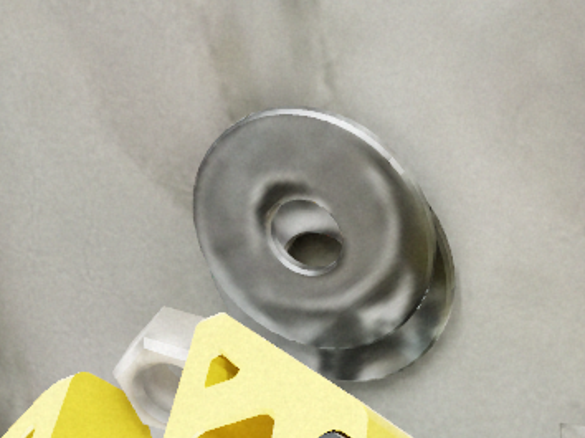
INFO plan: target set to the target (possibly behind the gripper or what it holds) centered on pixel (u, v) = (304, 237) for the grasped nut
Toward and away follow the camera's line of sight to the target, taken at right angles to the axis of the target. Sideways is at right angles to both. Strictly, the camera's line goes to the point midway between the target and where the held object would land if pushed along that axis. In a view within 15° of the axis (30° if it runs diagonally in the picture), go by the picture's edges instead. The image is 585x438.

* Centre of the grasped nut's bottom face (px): [193, 358]
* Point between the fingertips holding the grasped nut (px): [162, 354]
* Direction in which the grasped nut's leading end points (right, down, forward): [0.40, -0.63, 0.67]
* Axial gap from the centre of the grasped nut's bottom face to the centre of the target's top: 45.0 mm
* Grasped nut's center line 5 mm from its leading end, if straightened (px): [173, 378]
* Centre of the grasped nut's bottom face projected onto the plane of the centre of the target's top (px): [336, 215]
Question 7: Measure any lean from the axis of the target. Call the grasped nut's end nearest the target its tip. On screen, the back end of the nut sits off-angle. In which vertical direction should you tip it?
Up
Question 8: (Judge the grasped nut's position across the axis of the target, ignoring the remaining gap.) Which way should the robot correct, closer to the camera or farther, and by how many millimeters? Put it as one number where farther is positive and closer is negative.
+7.6 mm
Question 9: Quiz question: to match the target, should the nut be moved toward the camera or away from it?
Away from it
